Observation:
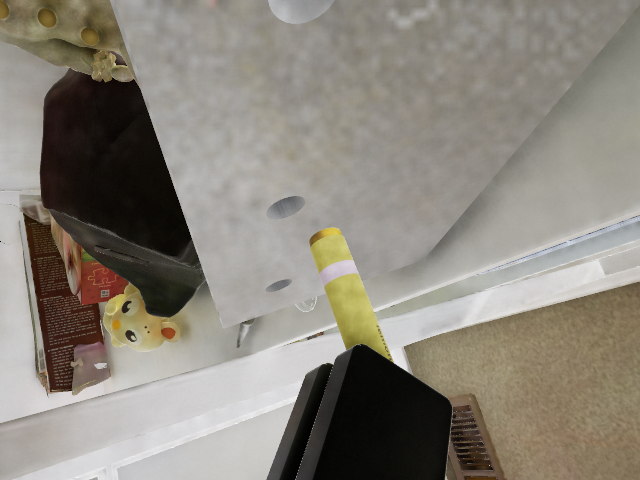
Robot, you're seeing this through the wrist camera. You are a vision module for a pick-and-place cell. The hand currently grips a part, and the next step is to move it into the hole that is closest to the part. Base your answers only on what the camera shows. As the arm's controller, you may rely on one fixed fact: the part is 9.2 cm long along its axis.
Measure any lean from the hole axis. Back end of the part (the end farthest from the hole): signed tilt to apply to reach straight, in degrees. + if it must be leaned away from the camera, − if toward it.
2°
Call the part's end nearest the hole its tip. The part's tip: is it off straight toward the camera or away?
Away, by 2°.
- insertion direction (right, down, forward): [-0.36, -0.86, 0.35]
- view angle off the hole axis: 64 degrees
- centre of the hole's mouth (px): (285, 208)
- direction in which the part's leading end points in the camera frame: [-0.32, -0.86, 0.39]
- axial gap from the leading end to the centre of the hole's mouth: 0.95 cm
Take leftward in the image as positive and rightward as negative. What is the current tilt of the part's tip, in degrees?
-2°
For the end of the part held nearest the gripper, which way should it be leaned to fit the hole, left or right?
right
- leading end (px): (324, 235)
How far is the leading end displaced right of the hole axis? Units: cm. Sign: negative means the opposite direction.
0.55
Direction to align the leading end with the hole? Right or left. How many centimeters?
left, 0.55 cm
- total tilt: 3 degrees
